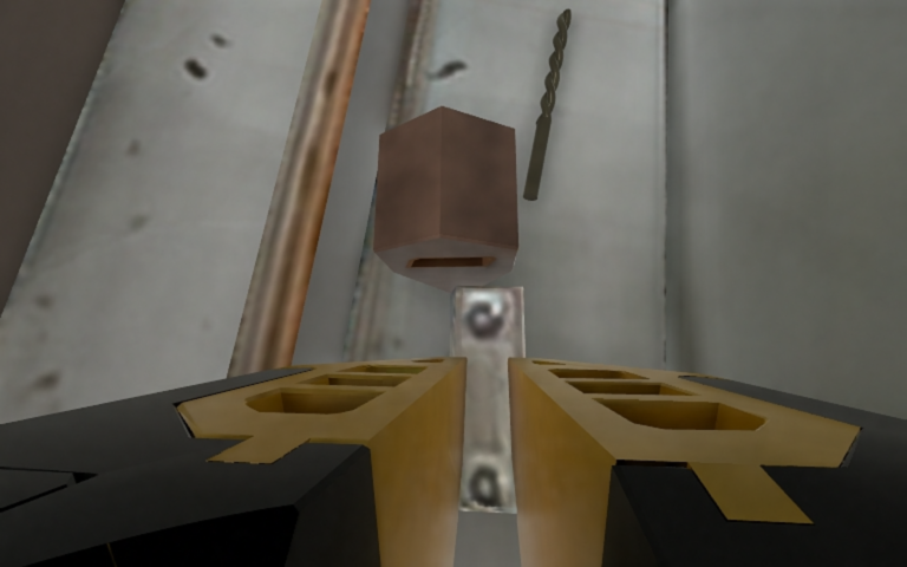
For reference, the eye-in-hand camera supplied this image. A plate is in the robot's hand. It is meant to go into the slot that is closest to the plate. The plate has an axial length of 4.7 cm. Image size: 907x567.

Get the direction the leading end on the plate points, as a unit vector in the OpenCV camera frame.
[0.01, -0.97, 0.24]
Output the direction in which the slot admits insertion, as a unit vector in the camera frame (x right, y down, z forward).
[0.01, -0.98, 0.22]
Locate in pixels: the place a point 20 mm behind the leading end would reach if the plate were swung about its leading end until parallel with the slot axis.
(486, 377)
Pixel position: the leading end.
(485, 286)
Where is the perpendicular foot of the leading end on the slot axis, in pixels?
(448, 284)
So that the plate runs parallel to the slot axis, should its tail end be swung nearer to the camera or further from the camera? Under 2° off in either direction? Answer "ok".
ok
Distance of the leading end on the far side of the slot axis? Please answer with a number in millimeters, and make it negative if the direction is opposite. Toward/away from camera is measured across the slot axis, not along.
2.7
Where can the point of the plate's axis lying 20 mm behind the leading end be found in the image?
(486, 377)
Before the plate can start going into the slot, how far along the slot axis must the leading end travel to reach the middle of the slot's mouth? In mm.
5.0 mm
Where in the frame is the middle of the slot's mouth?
(448, 262)
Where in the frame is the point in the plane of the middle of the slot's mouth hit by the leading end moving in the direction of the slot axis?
(485, 265)
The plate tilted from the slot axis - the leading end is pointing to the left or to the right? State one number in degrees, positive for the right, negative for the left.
0
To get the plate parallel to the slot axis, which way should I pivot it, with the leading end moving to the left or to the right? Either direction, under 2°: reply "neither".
neither
